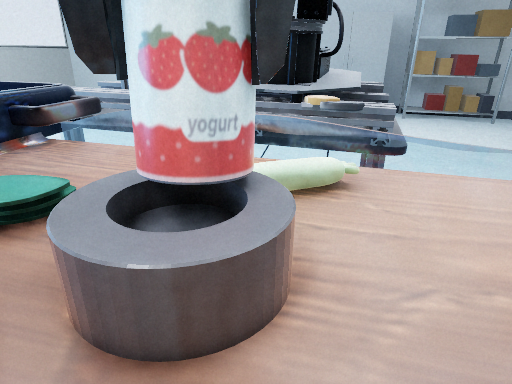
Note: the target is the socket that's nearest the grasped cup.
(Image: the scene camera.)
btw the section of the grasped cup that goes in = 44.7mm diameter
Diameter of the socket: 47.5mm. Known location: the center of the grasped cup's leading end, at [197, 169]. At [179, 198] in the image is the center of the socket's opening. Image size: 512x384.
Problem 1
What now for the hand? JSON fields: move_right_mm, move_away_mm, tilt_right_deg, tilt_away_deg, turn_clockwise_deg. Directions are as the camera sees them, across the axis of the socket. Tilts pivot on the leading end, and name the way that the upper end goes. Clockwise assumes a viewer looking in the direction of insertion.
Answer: {"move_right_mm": -7.0, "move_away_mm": -17.0, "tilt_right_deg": -1, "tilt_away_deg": -5, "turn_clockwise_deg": 0}

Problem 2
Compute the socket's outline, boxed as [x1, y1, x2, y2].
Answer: [105, 175, 247, 232]

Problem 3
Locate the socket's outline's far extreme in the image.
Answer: [179, 175]

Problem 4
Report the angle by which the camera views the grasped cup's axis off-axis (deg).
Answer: 76°

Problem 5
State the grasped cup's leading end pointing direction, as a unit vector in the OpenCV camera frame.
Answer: [-0.02, 0.95, 0.30]

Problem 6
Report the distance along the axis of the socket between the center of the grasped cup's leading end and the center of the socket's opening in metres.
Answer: 0.0045 m

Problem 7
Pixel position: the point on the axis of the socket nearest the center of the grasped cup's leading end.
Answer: [178, 186]

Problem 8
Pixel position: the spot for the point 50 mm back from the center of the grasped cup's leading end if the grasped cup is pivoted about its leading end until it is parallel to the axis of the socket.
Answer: [189, 28]

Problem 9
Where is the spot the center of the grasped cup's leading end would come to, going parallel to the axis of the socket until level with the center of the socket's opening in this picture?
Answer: [197, 180]
